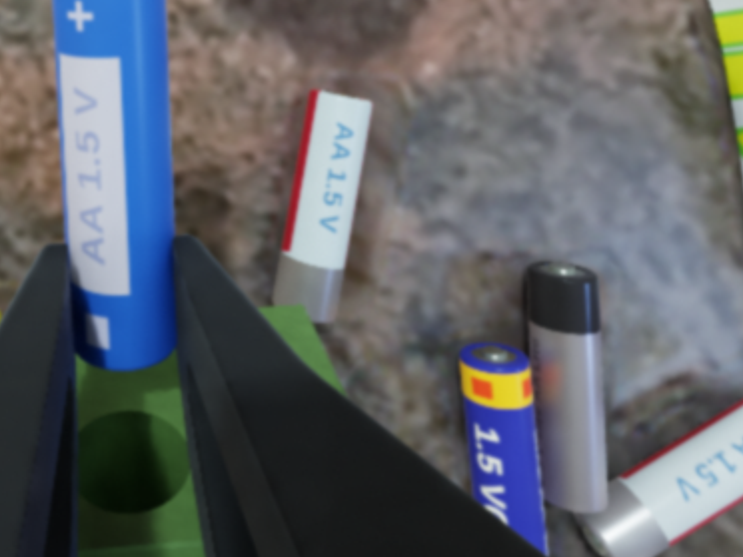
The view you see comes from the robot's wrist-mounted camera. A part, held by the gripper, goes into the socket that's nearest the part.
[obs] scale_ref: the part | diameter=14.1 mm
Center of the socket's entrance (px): (128, 458)
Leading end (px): (124, 343)
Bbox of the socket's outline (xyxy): [66, 410, 190, 513]
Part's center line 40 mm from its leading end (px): (111, 41)
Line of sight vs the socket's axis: 45.3°
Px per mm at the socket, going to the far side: 6.0
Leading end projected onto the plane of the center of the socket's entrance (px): (130, 461)
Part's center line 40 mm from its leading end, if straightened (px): (109, 52)
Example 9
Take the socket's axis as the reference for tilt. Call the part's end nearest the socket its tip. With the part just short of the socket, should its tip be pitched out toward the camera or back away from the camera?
Back away from the camera
